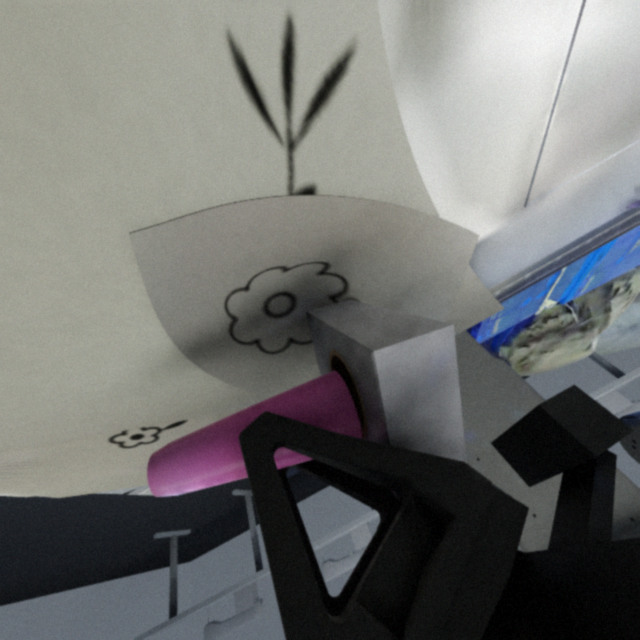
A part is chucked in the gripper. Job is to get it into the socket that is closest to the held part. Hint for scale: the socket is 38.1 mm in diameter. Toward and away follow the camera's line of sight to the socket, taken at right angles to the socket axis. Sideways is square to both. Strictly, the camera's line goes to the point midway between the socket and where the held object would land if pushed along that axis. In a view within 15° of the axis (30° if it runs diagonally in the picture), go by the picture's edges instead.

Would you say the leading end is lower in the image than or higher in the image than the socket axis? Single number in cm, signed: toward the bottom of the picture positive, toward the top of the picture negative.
0.64
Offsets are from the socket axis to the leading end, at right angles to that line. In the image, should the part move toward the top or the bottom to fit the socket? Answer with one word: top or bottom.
top
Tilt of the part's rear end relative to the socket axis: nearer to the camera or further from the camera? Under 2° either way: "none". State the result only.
none
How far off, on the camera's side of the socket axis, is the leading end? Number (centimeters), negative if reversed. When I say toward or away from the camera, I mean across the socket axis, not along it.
0.02
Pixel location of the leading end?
(345, 406)
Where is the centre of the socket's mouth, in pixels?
(345, 392)
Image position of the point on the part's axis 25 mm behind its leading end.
(296, 424)
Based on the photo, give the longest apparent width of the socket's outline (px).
81
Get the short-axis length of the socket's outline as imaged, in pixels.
19
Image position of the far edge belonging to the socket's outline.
(338, 395)
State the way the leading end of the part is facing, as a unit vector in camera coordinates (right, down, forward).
[0.94, -0.25, 0.23]
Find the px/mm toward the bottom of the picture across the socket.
2.1
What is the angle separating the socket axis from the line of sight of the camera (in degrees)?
76
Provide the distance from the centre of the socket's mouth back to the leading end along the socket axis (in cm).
0.29
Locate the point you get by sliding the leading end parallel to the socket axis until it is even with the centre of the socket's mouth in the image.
(350, 404)
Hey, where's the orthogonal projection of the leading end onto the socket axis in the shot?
(340, 394)
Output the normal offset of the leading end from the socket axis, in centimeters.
0.64
